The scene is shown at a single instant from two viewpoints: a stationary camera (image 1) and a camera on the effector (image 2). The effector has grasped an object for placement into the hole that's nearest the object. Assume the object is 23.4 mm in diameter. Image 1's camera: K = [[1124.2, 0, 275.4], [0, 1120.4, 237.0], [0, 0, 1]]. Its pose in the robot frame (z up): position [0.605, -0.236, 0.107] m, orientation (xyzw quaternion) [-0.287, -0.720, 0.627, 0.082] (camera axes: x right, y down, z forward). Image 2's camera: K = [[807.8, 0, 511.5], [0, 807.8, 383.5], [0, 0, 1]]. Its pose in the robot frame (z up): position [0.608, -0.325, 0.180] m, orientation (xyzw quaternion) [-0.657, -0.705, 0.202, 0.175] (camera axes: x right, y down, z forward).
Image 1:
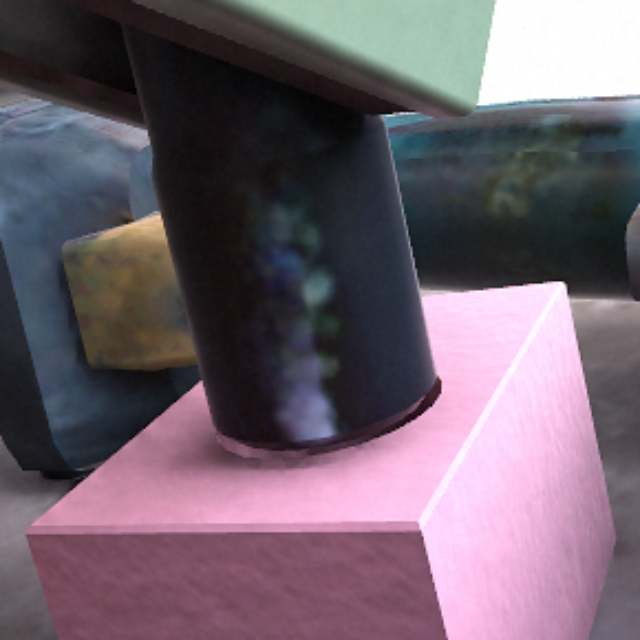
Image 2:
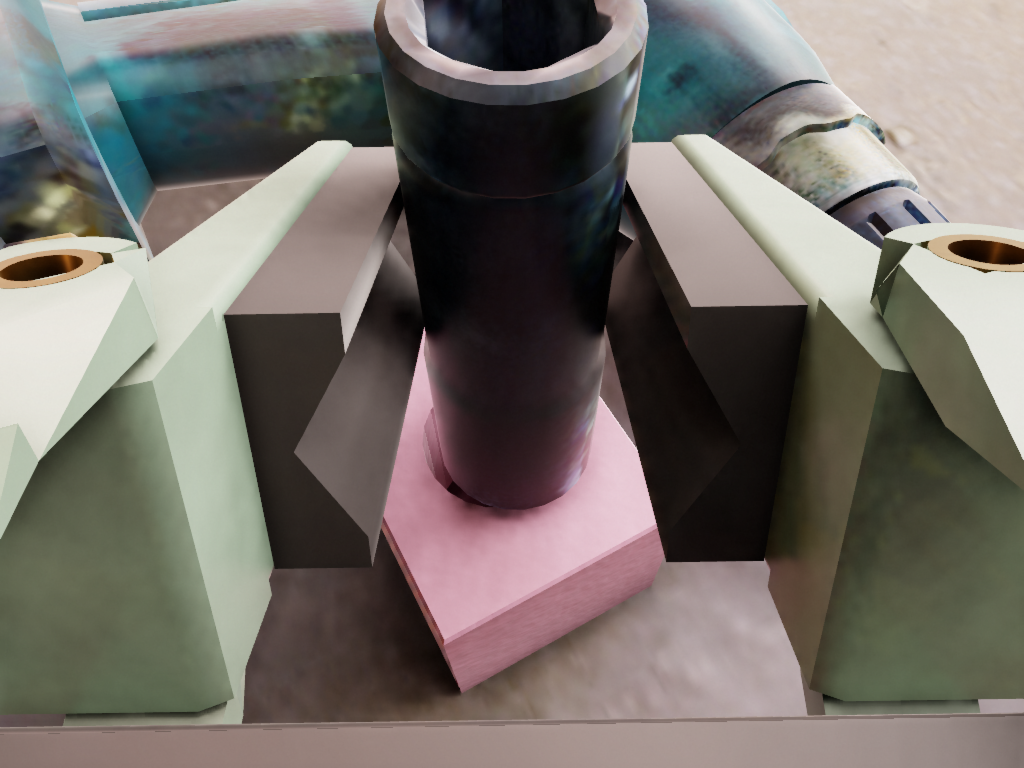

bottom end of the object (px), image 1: (326, 407)
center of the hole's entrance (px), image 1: (328, 406)
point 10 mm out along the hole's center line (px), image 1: (306, 318)
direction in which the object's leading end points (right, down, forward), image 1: [0.22, 0.96, 0.19]
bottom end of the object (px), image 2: (515, 444)
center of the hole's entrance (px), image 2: (498, 436)
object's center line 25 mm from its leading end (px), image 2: (514, 355)
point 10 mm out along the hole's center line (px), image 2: (496, 405)
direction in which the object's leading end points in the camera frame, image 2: [0.01, 0.54, 0.84]
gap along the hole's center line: 1.2 mm
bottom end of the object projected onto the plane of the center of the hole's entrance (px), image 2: (516, 448)
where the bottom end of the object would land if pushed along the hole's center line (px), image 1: (329, 418)
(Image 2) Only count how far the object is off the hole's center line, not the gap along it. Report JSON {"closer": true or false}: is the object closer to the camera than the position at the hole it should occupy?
{"closer": true}
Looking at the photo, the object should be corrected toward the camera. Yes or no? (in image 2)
No
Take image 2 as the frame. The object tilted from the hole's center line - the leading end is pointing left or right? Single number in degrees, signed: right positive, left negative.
-1
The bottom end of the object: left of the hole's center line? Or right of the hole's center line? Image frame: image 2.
right
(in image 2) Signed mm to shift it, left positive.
2.7 mm
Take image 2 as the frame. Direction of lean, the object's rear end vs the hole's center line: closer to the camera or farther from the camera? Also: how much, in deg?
1° farther
